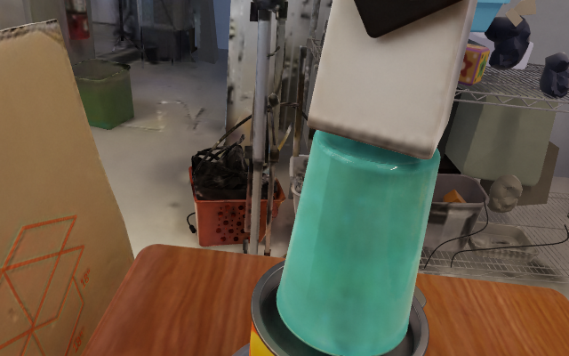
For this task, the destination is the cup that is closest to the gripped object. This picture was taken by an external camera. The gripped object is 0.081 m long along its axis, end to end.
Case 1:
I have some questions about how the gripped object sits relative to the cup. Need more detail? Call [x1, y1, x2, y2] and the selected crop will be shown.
[230, 0, 470, 240]
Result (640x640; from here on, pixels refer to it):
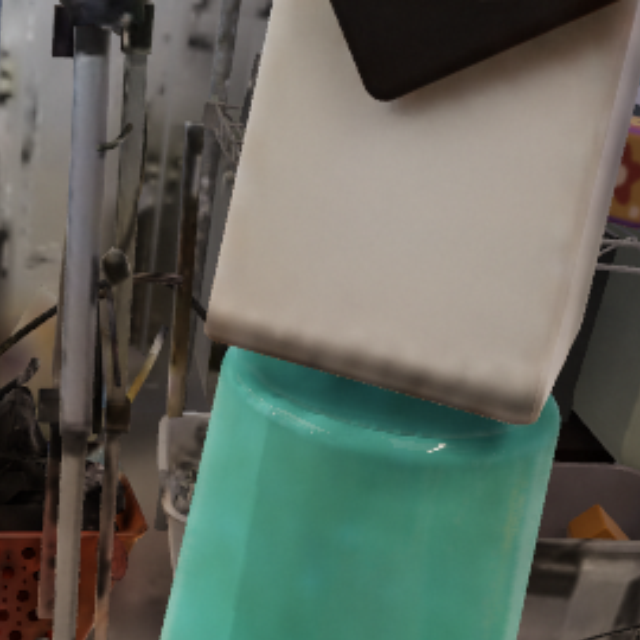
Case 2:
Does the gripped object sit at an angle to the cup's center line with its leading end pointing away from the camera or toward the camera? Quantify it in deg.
Away, 1.0°
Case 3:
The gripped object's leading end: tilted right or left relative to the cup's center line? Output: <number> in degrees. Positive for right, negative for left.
-0.6
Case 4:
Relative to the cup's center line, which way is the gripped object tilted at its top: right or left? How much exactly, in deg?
Right, 0.6°
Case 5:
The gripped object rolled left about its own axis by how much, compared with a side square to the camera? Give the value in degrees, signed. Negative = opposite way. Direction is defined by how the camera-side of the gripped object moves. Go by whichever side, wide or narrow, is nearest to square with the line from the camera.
+10.5
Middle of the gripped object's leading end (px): x=401, y=332
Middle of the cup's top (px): x=391, y=372
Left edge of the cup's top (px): x=228, y=341
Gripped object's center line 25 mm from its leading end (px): x=453, y=104
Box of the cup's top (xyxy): [225, 312, 559, 447]
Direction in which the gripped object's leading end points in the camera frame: [-0.11, 0.87, 0.48]
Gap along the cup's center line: 5 mm
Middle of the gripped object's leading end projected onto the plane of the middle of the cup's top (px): x=393, y=371
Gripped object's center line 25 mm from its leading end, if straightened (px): x=450, y=103
